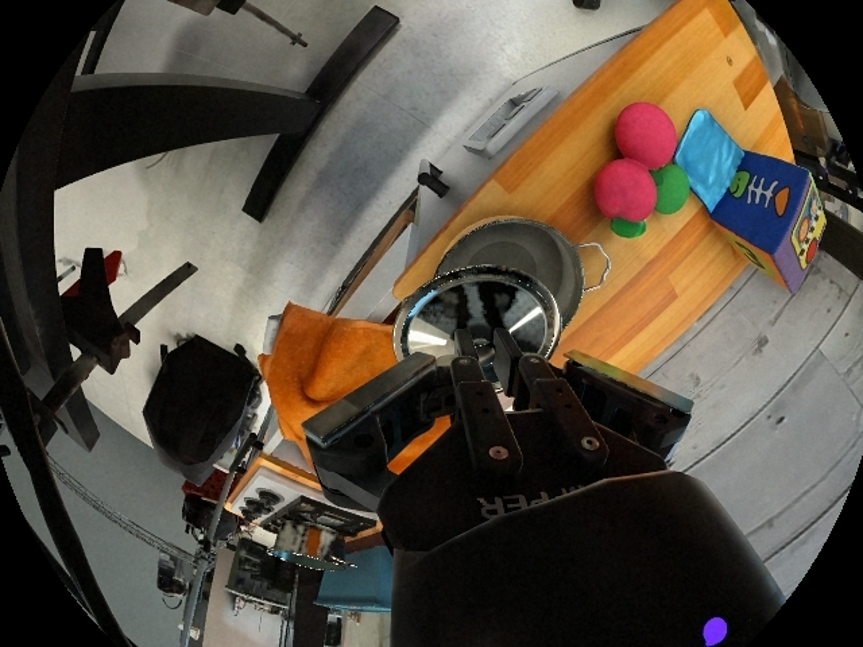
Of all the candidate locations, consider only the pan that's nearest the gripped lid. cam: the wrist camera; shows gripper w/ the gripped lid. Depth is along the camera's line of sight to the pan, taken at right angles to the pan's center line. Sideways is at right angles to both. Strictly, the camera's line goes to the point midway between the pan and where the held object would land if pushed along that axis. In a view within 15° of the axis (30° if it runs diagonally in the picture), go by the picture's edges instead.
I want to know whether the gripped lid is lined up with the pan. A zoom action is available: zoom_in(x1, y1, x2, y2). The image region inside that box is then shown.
zoom_in(290, 90, 730, 530)
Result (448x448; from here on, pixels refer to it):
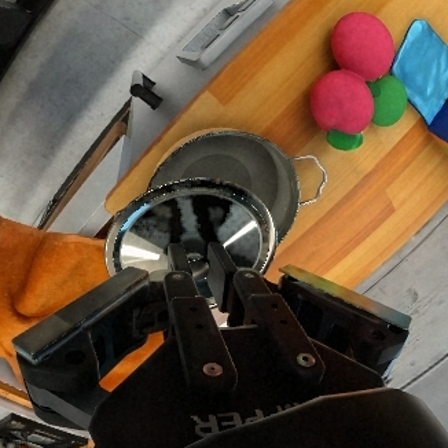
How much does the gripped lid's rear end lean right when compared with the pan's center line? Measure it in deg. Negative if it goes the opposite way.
-1.2
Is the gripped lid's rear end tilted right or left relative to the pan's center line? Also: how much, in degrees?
1.2 degrees left
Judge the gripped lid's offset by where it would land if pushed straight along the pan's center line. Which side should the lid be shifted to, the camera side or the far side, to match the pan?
The camera side, 6.9 mm.
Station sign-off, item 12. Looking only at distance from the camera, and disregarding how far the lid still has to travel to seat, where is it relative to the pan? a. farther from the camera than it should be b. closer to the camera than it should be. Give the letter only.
a
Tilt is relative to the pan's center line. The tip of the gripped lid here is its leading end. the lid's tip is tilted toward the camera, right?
yes
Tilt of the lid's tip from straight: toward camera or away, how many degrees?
Toward, 3.1°
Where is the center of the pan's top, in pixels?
(225, 210)
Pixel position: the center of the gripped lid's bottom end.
(192, 254)
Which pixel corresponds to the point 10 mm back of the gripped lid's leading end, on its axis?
(194, 267)
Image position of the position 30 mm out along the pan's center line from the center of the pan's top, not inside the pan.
(238, 239)
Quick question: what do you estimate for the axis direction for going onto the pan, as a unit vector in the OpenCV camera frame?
[-0.01, -0.57, 0.82]
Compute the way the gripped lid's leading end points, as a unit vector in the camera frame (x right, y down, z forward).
[-0.01, -0.61, 0.79]
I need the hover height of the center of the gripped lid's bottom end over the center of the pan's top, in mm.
21.7
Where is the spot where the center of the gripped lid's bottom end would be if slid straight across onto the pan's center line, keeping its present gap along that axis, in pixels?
(234, 230)
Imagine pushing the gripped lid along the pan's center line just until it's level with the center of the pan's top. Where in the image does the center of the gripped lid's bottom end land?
(187, 233)
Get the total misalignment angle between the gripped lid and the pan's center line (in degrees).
3.4
